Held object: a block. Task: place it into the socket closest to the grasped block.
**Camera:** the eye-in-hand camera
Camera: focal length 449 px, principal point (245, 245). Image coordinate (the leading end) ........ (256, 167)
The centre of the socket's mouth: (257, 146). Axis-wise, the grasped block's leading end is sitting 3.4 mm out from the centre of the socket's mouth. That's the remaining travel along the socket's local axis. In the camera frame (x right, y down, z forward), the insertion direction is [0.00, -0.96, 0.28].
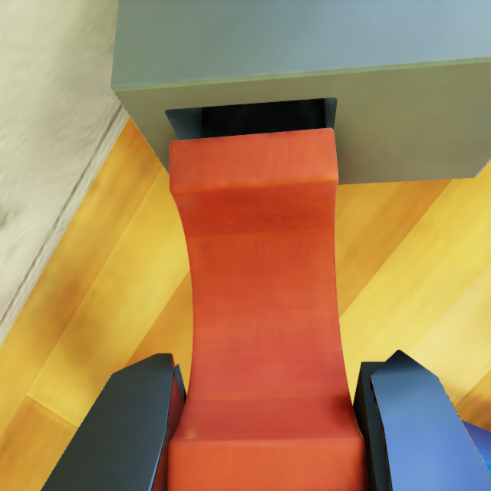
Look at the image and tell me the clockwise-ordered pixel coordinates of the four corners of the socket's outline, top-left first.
(163, 109), (337, 97), (328, 173), (200, 180)
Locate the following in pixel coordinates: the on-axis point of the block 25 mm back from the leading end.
(261, 284)
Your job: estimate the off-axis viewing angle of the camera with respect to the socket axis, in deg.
61.3
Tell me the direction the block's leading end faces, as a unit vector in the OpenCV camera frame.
[-0.04, -0.96, 0.27]
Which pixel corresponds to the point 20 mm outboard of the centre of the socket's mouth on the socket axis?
(257, 238)
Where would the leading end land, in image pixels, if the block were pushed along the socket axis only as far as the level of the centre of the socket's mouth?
(256, 152)
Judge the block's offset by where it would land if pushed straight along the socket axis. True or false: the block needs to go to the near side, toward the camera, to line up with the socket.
True
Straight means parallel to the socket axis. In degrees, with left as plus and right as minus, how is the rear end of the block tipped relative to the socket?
-2.0°
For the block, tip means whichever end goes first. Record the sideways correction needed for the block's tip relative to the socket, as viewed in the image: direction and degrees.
Right, 2.0°
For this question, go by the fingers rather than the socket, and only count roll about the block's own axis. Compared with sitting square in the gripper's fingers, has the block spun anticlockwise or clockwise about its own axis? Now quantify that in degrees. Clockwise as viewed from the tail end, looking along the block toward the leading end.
0.8 degrees anticlockwise
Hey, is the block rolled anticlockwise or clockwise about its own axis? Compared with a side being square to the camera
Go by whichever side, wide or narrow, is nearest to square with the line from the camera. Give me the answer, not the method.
Anticlockwise
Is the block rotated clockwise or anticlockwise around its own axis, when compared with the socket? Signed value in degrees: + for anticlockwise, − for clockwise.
-1.5
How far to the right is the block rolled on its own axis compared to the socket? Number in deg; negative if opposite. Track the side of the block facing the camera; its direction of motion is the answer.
1.5
